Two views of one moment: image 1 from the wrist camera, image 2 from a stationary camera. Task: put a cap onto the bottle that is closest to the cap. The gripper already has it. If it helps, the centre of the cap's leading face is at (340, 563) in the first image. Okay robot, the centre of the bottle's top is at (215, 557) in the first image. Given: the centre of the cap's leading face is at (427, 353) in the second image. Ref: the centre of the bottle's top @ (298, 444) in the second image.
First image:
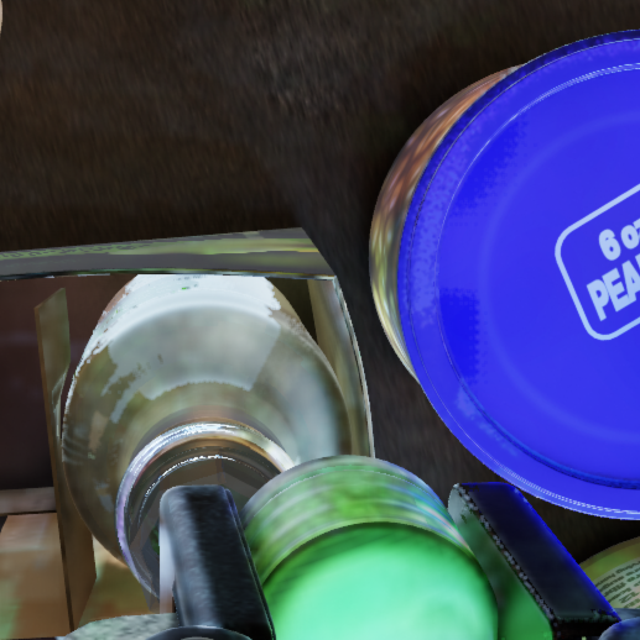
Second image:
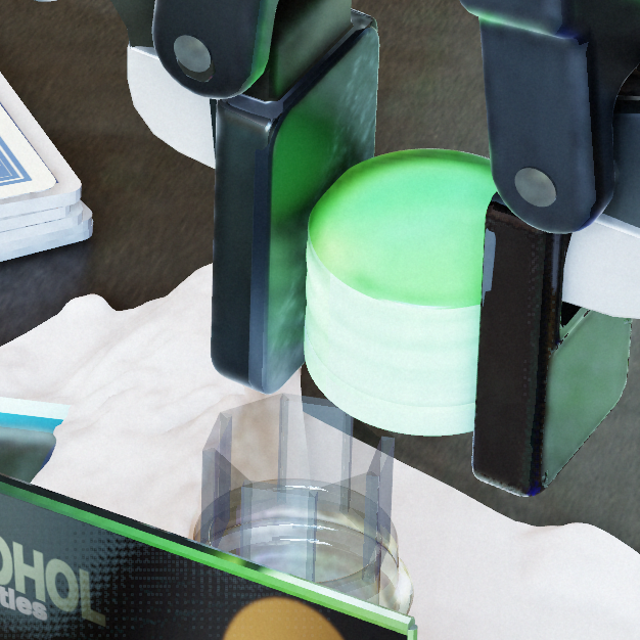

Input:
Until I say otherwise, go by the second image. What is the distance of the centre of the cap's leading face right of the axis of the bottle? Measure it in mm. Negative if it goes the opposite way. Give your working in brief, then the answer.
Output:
Leading end at (427, 353), bottle at (298, 444)
Gap along the axis ≈ 14.1 mm
Pushed straight on, it lands at (422, 467)
Its miss has a component of 124.6 px right
Scale that way ≈ 9.45 px/mm
Offset = 124.6 / 9.45 = 13.2 mm
So: 13.2
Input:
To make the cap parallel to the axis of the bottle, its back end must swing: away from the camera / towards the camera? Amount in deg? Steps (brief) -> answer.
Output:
If it were straight, the cap would be seen about 58° from end-on
It's seen about 48° from end-on
Its back end leans 58 - 48 = 10° towards the camera, so its leading end points away from the camera
So: Away, 10°
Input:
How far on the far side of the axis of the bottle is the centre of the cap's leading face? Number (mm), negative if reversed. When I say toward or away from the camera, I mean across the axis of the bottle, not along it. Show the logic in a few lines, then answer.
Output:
The second image: leading end at (427, 353), bottle at (298, 444)
The first image: leading end at (340, 563), bottle at (215, 557)
Let g be the gap along the axis, d the offset away from the second image's camera, and s the offset to the right in the second image
s ≈ 13.2 mm
In the second image it looks 9.9 mm out along the axis: 0.84 g + 0.54 d - 0.01 s = 9.9
In the first image it looks 1.7 mm out along the axis: 0.27 g - 0.88 d - 0.39 s = 1.7
Solving: g = 14.2 mm, d = -3.4 mm
So: -3.4
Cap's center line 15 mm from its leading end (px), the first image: (368, 629)
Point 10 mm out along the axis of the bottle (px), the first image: (218, 581)
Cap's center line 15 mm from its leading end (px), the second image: (431, 244)
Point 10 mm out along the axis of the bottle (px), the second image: (301, 364)
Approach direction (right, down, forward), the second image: [0.01, 0.86, 0.51]
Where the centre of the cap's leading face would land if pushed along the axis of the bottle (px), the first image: (327, 530)
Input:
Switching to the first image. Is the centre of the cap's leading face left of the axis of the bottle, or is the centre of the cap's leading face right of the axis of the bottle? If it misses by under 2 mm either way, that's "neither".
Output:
Right
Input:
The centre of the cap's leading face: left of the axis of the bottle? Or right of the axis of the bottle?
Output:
Right
